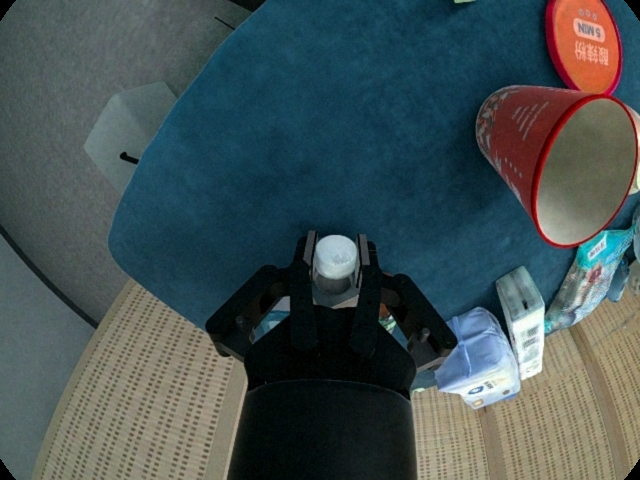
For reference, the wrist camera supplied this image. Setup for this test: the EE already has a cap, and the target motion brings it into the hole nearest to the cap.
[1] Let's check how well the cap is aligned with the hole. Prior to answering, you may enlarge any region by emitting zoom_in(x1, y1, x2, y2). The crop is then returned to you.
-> zoom_in(280, 250, 380, 350)
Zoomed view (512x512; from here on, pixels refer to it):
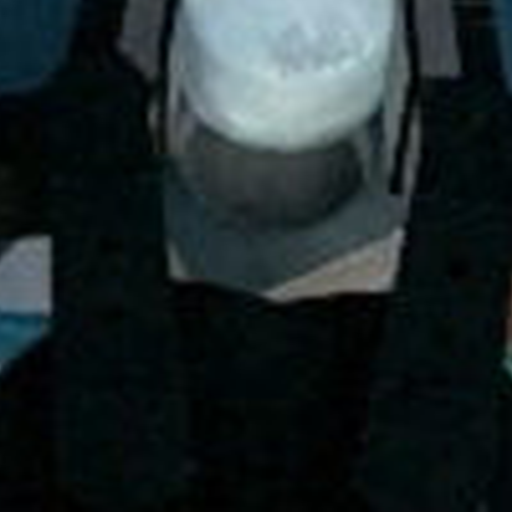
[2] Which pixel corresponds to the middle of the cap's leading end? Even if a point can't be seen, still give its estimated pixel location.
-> x=282, y=68
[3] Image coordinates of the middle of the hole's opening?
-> x=273, y=145
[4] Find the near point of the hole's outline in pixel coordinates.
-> x=264, y=230
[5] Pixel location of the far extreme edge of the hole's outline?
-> x=282, y=66
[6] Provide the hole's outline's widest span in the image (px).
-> 195 px
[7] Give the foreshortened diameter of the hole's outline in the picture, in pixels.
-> 164 px
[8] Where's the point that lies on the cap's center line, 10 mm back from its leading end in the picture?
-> x=286, y=24
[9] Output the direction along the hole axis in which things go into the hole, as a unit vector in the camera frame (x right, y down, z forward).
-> [-0.02, 0.64, 0.77]
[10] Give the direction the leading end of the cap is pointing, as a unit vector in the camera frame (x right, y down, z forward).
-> [-0.01, 0.70, 0.71]
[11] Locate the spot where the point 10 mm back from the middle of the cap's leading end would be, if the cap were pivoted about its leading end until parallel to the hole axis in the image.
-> x=287, y=28
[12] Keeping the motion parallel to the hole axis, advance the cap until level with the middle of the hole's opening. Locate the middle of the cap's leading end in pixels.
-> x=274, y=146
